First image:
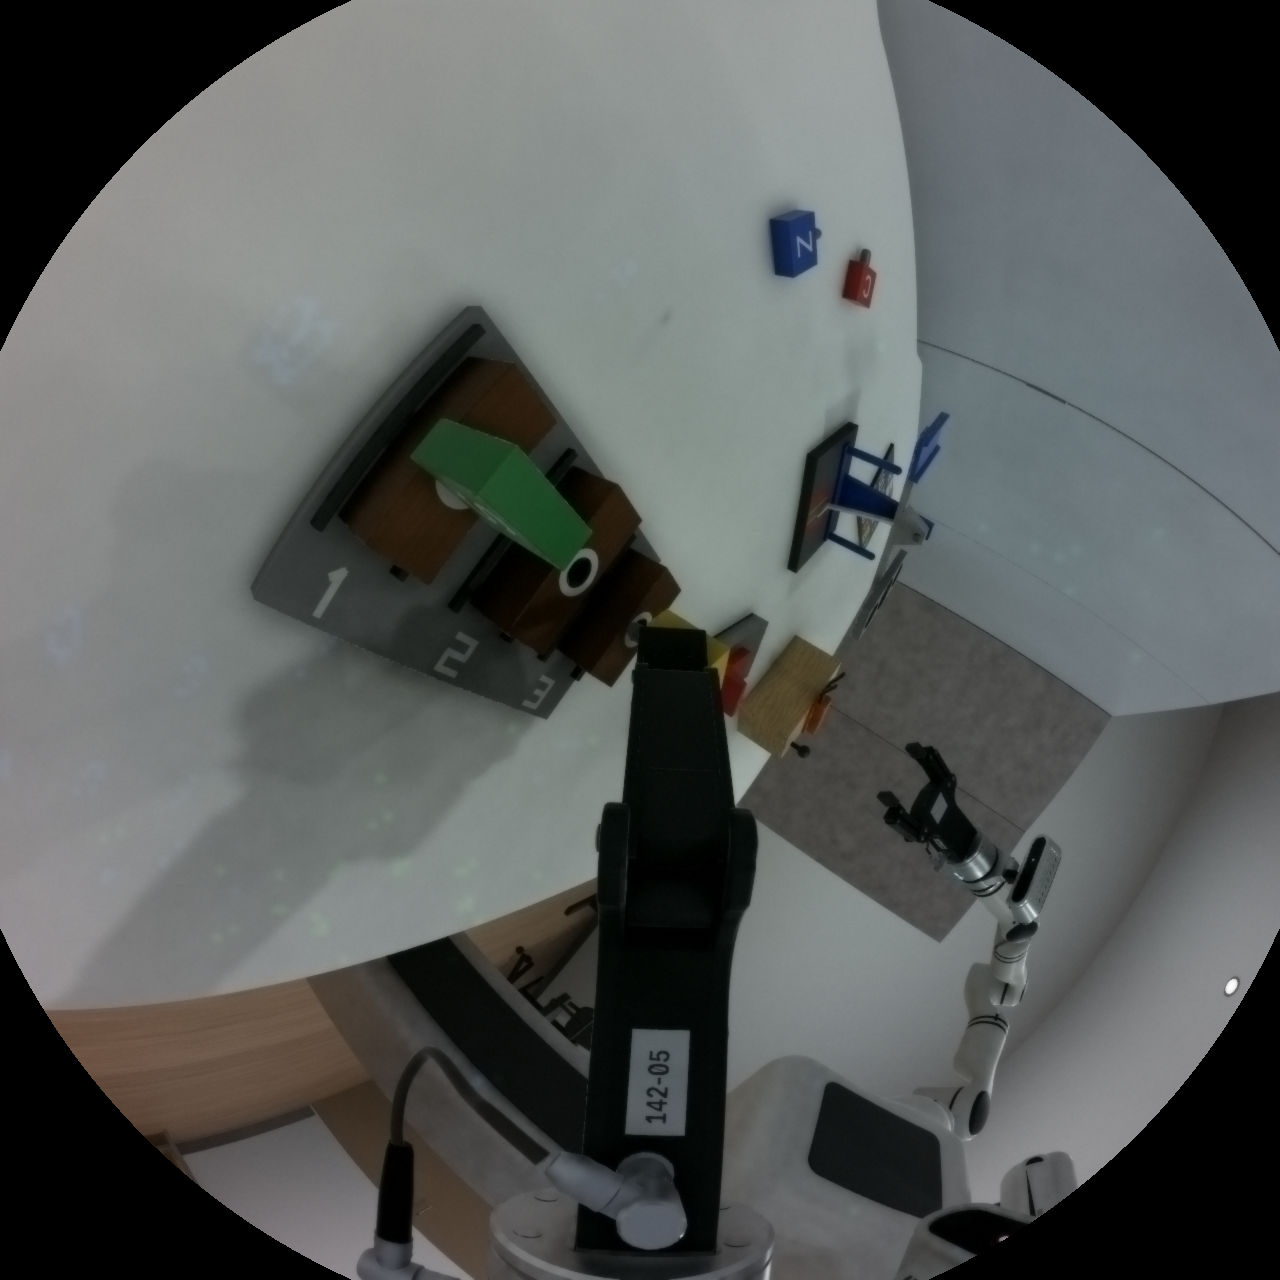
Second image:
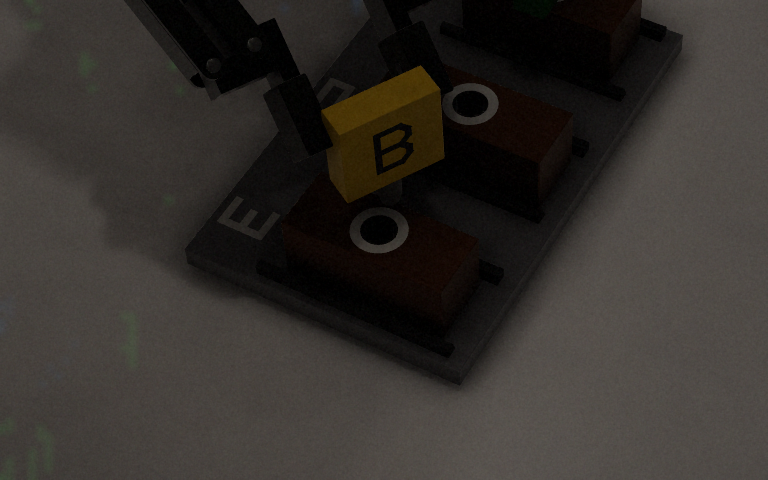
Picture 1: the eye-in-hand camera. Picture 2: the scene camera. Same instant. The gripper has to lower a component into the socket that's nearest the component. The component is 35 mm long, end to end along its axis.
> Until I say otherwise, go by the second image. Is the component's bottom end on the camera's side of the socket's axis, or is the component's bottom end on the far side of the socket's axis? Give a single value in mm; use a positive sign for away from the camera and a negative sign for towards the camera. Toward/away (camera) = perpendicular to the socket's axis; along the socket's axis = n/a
+7.8

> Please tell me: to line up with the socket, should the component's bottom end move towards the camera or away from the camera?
towards

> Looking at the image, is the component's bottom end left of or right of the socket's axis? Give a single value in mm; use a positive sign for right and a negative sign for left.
+3.3
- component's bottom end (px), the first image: (630, 627)
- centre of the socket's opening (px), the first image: (638, 629)
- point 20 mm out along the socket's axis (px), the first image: (683, 659)
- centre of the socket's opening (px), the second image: (378, 229)
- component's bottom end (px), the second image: (390, 199)
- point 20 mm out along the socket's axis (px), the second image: (374, 175)
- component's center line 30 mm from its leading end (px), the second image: (382, 114)
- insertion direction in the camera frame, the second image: [0.05, 0.62, 0.78]
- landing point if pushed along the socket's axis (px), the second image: (390, 203)
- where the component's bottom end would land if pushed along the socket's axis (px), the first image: (627, 625)
